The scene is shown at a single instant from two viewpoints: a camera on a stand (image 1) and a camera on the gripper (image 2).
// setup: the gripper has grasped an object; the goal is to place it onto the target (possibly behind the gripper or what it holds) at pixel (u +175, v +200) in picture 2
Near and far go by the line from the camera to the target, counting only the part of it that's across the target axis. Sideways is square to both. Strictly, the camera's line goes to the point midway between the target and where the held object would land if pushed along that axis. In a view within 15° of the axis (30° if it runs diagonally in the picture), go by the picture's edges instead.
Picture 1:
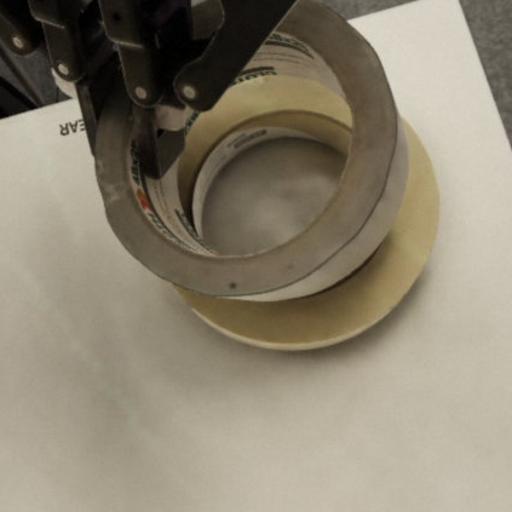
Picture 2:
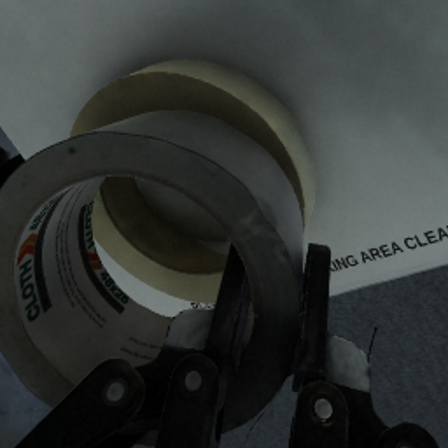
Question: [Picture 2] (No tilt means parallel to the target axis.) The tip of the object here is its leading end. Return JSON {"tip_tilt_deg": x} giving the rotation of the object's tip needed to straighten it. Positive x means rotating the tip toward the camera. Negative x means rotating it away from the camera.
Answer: {"tip_tilt_deg": 15}
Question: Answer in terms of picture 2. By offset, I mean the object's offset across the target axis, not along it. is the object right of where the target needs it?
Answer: yes
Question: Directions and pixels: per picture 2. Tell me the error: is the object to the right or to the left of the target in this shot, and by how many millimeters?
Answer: To the right, 9.7 millimeters
